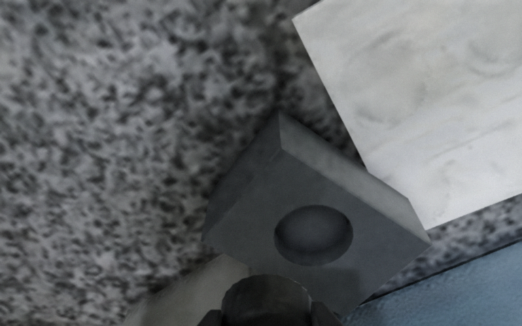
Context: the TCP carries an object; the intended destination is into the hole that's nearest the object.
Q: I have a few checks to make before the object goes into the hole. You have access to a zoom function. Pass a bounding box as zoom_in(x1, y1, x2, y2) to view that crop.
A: zoom_in(160, 36, 450, 326)
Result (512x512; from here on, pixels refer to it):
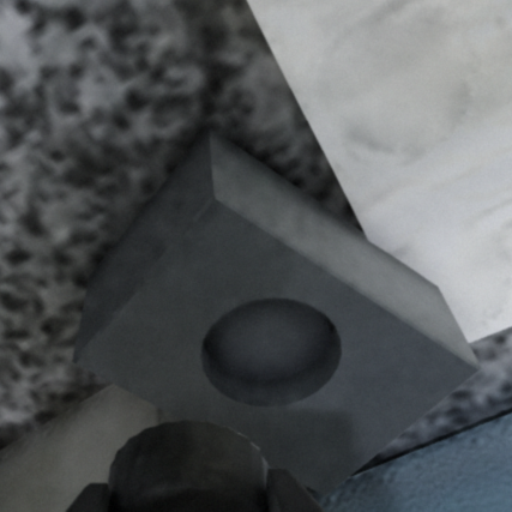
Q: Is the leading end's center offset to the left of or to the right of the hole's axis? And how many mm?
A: 16.1 mm left
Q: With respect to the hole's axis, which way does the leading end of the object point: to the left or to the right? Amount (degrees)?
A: 0°
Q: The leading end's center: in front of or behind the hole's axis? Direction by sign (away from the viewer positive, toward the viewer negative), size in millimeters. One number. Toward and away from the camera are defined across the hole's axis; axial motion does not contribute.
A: -1.8
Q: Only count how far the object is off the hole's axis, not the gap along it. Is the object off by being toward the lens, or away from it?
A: Toward the lens, 1.8 mm.
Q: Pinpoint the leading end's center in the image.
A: (189, 476)
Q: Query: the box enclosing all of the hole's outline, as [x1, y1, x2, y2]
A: [200, 297, 341, 406]
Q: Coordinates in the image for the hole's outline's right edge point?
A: (341, 349)
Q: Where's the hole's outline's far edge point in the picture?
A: (273, 406)
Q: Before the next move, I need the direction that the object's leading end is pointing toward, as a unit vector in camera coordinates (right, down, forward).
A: [0.01, -0.48, 0.88]
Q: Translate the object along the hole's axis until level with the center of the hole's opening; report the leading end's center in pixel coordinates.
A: (187, 354)
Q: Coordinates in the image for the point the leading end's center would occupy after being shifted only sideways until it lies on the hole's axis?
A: (290, 477)
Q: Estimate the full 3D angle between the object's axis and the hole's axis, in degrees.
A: 1
